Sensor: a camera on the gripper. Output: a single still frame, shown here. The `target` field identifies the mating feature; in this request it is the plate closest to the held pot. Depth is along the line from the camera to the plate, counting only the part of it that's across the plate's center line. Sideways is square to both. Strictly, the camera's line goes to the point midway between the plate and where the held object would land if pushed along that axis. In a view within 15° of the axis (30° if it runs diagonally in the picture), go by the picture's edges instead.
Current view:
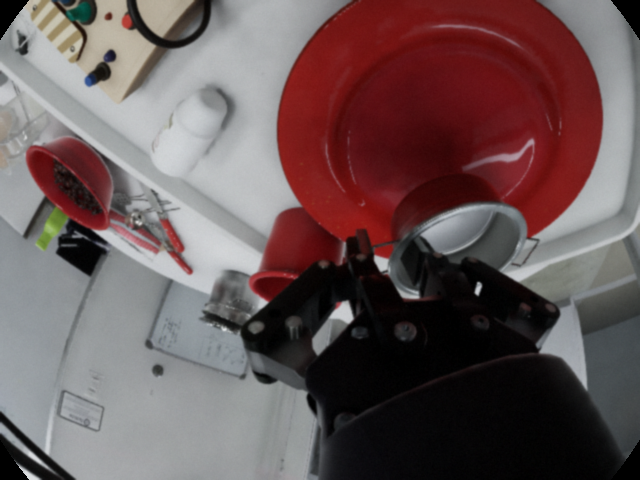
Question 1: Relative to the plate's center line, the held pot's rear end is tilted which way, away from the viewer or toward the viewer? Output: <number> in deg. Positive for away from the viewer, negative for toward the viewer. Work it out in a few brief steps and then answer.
If it were straight, the held pot would be seen about 51° from end-on
It's seen about 50° from end-on
Its rear end leans 51 - 50 = 1° toward the viewer, so its leading end points away from the viewer
So: -1
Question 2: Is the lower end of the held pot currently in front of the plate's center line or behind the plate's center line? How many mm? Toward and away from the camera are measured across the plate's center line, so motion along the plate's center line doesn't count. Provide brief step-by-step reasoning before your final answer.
Leading end at (445, 218), plate at (462, 164)
Gap along the axis ≈ 21.5 mm
Pushed straight in, it lands at (441, 197)
Its miss has a component of 26.7 px away from the viewer
Scale that way ≈ 0.97 px/mm
Offset = 26.7 / 0.97 = 27.5 mm
So: 27.5 mm behind
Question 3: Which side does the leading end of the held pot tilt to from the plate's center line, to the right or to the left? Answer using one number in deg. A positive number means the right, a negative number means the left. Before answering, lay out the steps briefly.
Leading end at (445, 218)
30 mm back along its center line: (457, 250)
If it were straight, that would be at (451, 252)
The difference has a component of 7.2 px to the right
At about 1.43 px/mm, that's 7.2 / 1.43 = 5.0 mm
Its rear end leans asin(5.0 / 30) = 10° that way, so its leading end points to the left
So: -10
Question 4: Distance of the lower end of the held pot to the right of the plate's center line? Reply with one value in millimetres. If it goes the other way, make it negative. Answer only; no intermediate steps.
-22.7
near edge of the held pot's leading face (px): (431, 176)
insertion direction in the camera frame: [0.15, -0.82, 0.56]
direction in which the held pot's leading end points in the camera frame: [0.02, -0.76, 0.65]
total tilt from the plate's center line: 10 degrees
